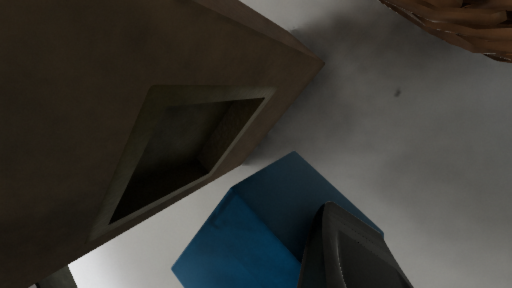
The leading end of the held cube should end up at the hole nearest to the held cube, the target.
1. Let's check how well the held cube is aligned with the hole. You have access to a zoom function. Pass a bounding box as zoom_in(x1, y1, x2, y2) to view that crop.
zoom_in(50, 8, 330, 288)
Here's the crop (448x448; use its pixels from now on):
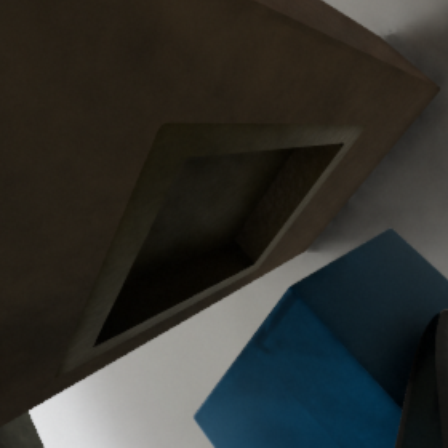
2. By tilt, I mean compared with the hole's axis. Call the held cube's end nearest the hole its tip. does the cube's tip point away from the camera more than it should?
yes
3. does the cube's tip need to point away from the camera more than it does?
no
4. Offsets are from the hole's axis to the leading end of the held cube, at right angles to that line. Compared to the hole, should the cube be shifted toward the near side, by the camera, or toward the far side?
Toward the near side, 12.9 mm.
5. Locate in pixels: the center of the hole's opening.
(233,233)
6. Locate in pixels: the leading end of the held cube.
(300,312)
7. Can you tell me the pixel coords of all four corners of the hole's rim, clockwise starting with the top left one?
(184,157), (345,142), (254,264), (91,348)
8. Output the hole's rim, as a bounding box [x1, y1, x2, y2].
[91, 142, 345, 348]
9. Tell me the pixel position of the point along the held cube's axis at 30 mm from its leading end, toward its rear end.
(385,405)
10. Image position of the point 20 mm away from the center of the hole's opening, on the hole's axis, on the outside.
(289,295)
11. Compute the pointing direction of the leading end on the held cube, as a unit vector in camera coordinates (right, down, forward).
[-0.69, -0.67, 0.26]
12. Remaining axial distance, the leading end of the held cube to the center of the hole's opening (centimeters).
2.38 cm
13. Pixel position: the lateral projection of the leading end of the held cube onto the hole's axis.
(300,308)
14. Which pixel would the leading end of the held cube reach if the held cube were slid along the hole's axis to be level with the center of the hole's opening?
(242,246)
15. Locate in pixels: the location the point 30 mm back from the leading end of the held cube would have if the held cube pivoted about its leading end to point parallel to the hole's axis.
(383,404)
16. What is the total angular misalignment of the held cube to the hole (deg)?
4 degrees
